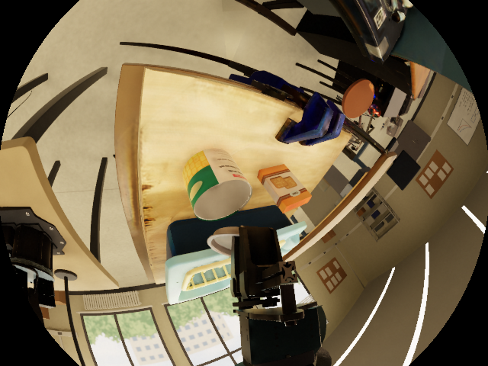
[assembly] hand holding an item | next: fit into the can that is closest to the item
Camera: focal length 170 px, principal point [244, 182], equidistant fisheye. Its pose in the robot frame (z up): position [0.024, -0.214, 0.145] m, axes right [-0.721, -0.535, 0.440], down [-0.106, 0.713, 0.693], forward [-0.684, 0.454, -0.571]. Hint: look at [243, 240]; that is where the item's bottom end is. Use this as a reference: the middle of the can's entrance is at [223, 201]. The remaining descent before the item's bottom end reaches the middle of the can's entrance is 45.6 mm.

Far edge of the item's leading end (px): [247, 251]
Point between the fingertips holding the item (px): [250, 230]
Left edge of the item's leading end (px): [215, 239]
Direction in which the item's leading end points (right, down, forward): [0.14, -0.73, 0.67]
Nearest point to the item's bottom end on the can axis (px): [242, 239]
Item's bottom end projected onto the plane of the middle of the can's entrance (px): [224, 204]

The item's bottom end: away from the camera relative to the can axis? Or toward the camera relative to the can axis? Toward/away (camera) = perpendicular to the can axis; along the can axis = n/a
Away

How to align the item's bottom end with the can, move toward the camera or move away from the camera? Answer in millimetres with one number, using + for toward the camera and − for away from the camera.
5

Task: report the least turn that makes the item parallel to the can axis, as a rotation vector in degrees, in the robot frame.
[18, -29, 0]

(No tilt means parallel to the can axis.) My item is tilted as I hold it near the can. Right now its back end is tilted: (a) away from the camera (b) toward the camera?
b

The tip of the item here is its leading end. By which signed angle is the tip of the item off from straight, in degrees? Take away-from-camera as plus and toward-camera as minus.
+10°

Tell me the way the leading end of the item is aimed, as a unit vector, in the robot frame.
[-0.48, -0.29, -0.83]

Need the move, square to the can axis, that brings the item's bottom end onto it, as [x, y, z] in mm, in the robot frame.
[3.9, -3.9, 0.0]

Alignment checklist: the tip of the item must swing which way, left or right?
left

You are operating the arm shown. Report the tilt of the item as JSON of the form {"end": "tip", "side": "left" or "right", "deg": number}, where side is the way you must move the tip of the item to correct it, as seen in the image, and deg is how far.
{"end": "tip", "side": "left", "deg": 33}

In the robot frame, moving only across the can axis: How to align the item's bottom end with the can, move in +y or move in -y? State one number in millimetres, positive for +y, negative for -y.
-4
